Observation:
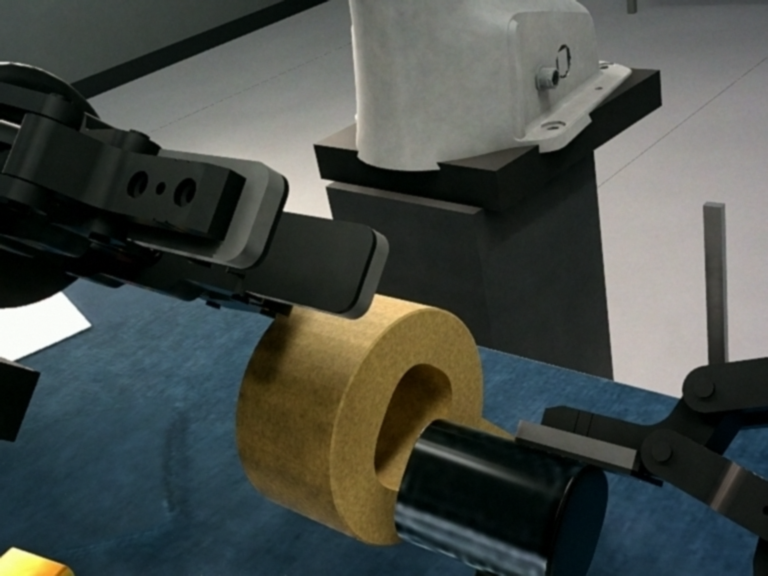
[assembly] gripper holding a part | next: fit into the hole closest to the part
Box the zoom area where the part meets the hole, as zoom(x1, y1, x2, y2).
zoom(200, 206, 570, 576)
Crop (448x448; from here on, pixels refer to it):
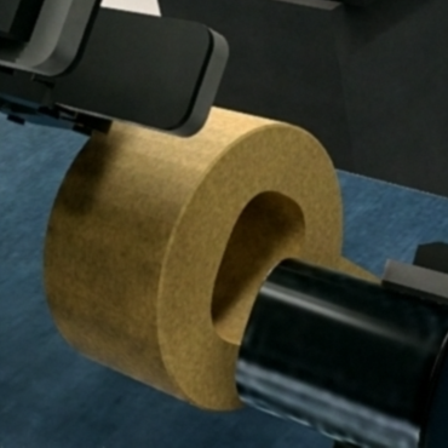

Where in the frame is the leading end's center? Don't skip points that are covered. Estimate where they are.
[278, 332]

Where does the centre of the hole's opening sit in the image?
[260, 268]

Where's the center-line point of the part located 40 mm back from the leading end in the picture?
[422, 382]

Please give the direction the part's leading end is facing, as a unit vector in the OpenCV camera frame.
[-0.79, -0.17, 0.59]

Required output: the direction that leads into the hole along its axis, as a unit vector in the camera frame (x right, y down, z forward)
[-0.76, -0.17, 0.63]

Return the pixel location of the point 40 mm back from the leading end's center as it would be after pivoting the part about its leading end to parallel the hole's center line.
[418, 384]

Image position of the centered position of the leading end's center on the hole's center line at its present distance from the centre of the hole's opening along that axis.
[293, 279]

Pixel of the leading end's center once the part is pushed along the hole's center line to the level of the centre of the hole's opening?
[246, 320]

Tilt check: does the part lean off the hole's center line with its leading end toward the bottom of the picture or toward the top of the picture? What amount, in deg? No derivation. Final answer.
Down, 1°

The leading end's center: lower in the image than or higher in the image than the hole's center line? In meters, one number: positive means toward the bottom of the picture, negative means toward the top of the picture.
0.013

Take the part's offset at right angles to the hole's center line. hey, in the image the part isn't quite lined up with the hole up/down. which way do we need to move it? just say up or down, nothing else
up

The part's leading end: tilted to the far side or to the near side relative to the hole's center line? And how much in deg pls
Near side, 2°
